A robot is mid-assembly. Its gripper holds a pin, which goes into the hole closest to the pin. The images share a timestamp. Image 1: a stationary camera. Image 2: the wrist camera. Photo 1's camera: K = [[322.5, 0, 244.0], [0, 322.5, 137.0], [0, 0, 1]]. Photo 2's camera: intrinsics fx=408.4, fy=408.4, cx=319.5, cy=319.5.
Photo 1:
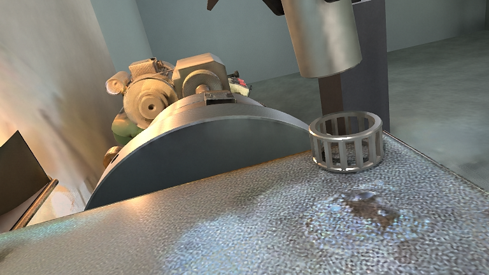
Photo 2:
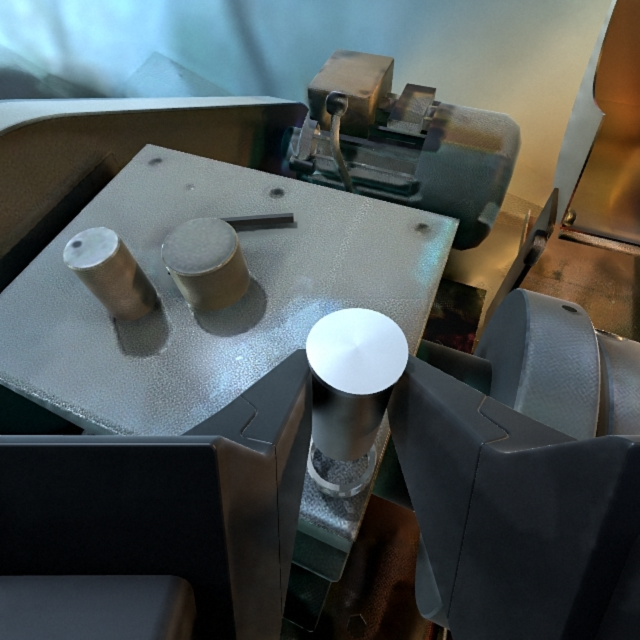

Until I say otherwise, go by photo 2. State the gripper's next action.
Swing the pin's top 4° left and 5° toward the bottom of the picture, pivoting on its leading end. Shift the pin 1.2 mm left and 2.3 mm toward the bottom of the picture. Then slide it straight in.

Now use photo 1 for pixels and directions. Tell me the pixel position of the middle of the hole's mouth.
(344, 123)

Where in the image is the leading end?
(330, 68)

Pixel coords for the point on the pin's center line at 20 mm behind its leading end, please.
(316, 5)

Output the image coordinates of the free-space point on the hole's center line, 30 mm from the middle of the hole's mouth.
(335, 36)

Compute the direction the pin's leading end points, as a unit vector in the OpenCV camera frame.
[0.31, 0.88, 0.36]

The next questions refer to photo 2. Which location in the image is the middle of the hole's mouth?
(340, 453)

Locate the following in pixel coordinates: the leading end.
(343, 429)

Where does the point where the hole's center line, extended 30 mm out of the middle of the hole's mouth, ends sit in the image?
(339, 427)

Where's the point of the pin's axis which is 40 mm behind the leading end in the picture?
(354, 360)

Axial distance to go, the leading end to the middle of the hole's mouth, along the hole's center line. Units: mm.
20.3 mm

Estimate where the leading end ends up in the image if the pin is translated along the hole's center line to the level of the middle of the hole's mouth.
(343, 446)

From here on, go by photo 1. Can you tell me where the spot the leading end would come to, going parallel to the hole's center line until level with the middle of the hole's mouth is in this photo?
(336, 124)
